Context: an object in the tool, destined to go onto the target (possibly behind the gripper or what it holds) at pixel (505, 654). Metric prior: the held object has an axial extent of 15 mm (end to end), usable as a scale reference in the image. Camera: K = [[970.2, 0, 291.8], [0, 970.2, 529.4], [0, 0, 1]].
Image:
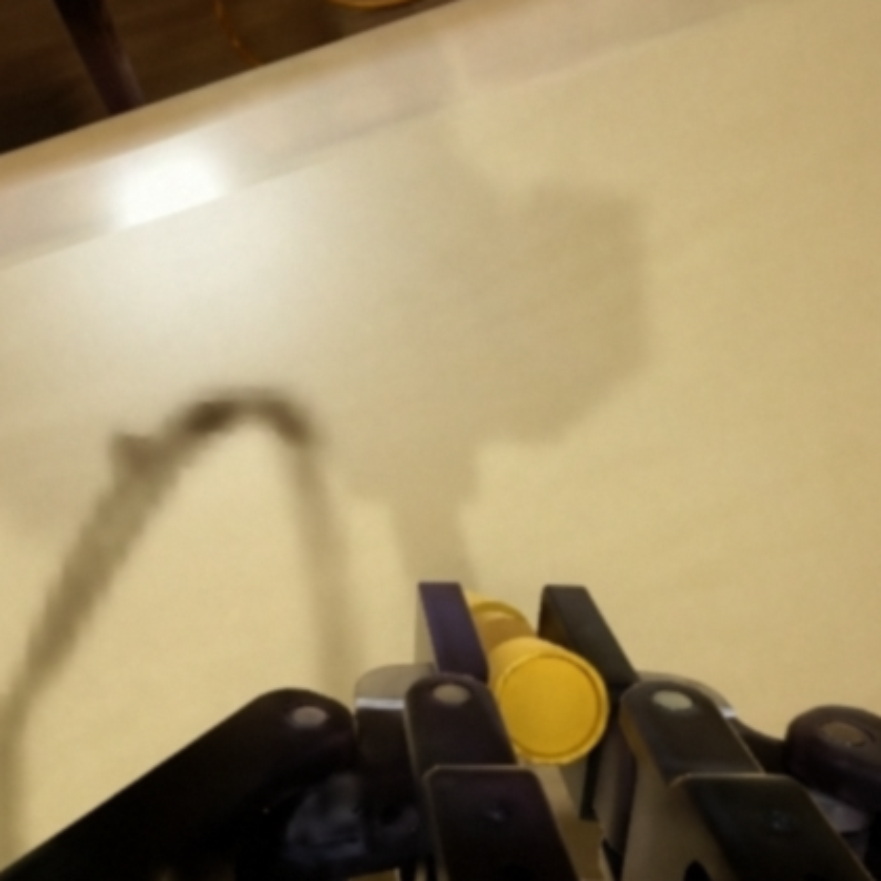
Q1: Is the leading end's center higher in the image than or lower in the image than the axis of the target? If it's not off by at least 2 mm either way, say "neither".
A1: lower
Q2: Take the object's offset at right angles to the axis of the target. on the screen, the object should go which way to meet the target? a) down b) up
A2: b
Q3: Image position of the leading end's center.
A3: [526, 689]
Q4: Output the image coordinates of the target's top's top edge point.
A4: [505, 616]
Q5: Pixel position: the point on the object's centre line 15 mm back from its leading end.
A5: [550, 706]
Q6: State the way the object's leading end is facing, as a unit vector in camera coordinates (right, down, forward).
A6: [0.04, 0.02, 1.00]
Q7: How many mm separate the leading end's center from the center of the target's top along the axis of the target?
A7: Hard to tell when looking along the axis: roughly 5 to 21 mm. A side view would help.
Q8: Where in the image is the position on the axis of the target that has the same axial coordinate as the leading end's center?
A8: [517, 661]
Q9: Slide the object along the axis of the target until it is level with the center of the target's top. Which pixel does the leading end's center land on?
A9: [513, 680]
